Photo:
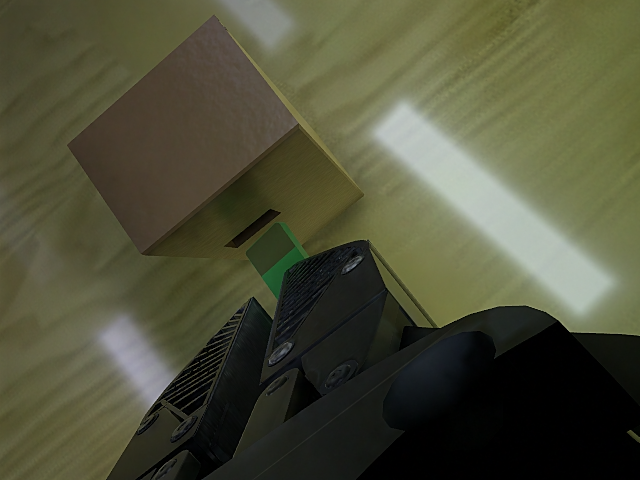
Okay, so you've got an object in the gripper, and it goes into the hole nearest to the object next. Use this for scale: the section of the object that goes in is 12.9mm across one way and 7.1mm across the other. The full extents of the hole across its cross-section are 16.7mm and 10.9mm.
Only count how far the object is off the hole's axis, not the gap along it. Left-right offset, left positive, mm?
-1.7 mm
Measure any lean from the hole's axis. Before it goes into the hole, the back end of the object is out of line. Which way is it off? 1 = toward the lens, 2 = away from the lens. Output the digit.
2
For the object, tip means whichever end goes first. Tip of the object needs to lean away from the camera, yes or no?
Yes
